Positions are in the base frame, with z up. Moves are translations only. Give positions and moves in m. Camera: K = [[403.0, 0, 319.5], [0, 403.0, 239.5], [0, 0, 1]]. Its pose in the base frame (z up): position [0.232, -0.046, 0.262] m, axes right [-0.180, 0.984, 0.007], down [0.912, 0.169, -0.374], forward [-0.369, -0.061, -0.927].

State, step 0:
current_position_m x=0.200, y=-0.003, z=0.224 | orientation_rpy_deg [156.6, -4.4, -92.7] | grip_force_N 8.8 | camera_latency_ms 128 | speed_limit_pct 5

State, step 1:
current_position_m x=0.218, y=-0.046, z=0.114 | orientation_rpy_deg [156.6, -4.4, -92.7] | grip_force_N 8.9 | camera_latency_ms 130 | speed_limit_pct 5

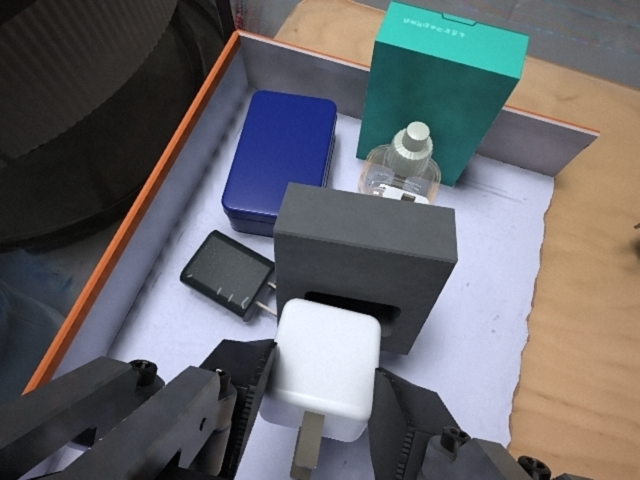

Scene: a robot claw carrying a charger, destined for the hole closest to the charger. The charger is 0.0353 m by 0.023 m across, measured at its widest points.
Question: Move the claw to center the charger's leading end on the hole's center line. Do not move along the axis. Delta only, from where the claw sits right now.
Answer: x=0.002, y=0.007, z=-0.005
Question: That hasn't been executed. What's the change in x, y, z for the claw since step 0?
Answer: x=0.018, y=-0.043, z=-0.110
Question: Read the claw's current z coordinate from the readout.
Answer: 0.114 m
